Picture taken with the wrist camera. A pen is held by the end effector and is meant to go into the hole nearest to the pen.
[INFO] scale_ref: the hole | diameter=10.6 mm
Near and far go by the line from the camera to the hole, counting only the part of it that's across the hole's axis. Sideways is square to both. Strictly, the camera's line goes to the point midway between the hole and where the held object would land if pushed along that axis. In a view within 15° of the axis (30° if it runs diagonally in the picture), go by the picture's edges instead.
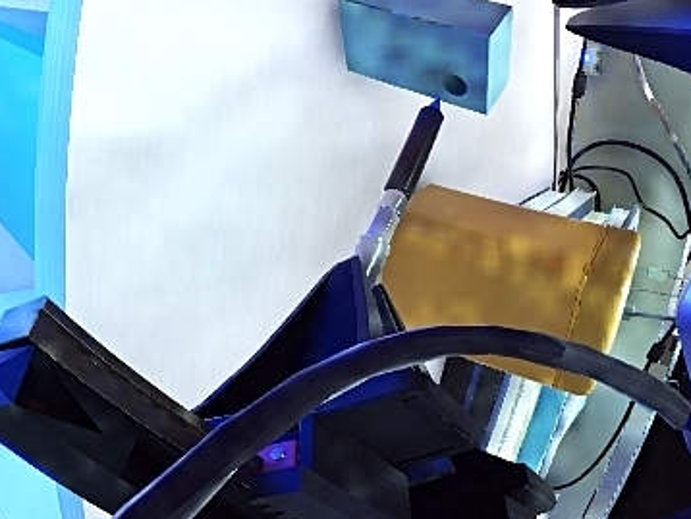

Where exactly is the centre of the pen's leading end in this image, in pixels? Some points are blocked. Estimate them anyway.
[438, 98]

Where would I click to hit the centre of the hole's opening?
[454, 85]

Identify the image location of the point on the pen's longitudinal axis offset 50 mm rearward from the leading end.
[398, 192]

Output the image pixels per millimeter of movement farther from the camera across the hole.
1.8

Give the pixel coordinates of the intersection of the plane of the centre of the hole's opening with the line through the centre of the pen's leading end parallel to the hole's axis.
[445, 89]

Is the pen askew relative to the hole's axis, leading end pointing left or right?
left

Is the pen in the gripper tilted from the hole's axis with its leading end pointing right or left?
left

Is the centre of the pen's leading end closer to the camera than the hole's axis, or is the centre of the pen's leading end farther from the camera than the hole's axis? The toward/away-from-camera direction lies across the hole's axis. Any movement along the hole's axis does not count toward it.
farther
